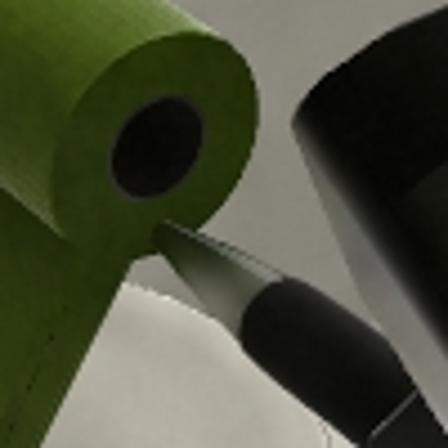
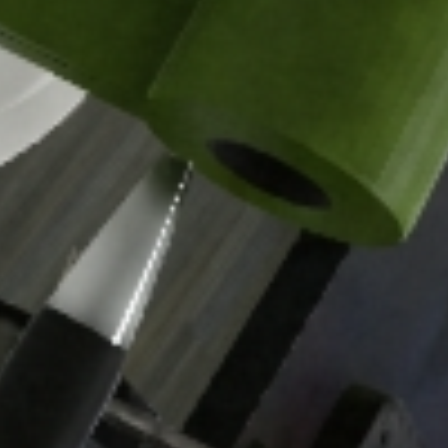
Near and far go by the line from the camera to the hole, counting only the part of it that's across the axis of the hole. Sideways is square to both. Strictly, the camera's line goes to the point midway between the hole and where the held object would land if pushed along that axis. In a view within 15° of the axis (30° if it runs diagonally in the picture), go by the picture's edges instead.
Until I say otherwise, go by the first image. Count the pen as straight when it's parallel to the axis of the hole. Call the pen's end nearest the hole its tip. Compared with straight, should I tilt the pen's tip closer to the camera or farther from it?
Farther from the camera.

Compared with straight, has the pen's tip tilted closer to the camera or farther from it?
Closer to the camera.

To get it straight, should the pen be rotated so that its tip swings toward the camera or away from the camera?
Away from the camera

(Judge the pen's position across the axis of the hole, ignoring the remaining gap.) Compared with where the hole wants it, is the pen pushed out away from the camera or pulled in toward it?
Pushed out

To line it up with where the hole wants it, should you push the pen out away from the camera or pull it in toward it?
Pull in

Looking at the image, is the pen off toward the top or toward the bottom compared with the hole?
It's off toward the bottom of the image.

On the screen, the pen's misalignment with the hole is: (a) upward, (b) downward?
(b) downward
